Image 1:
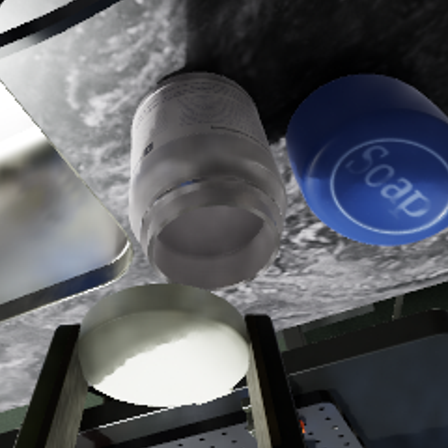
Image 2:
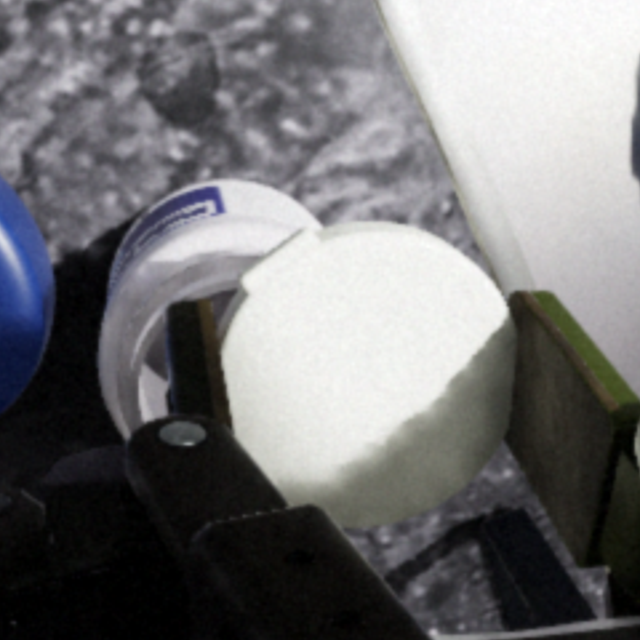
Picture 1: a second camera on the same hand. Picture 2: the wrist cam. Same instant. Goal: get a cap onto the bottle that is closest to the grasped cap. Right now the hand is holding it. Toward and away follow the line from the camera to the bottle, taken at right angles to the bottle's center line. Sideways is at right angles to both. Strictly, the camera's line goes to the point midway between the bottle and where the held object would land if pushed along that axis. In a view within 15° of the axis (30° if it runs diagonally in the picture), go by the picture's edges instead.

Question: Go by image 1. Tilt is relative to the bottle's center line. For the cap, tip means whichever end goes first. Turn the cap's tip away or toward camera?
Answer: toward
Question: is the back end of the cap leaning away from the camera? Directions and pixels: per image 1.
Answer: no
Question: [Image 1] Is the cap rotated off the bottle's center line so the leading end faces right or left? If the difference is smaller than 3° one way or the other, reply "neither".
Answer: neither
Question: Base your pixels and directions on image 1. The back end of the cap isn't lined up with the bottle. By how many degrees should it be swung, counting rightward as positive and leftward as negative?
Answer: +1.9°
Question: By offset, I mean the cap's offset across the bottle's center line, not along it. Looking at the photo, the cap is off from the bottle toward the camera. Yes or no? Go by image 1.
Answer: No
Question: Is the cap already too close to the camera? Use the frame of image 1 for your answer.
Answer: No
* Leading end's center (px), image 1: [163, 337]
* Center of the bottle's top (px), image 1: [213, 251]
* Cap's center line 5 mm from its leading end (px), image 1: [163, 354]
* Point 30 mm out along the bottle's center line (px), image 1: [228, 349]
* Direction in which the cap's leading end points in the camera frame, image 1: [-0.01, -0.62, 0.78]
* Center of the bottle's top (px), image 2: [246, 392]
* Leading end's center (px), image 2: [361, 369]
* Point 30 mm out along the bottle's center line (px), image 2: [262, 464]
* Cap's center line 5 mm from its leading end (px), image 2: [368, 381]
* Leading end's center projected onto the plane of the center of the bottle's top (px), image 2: [340, 330]
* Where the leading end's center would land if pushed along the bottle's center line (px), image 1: [162, 276]
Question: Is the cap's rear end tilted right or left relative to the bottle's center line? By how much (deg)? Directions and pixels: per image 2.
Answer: Right, 1.1°
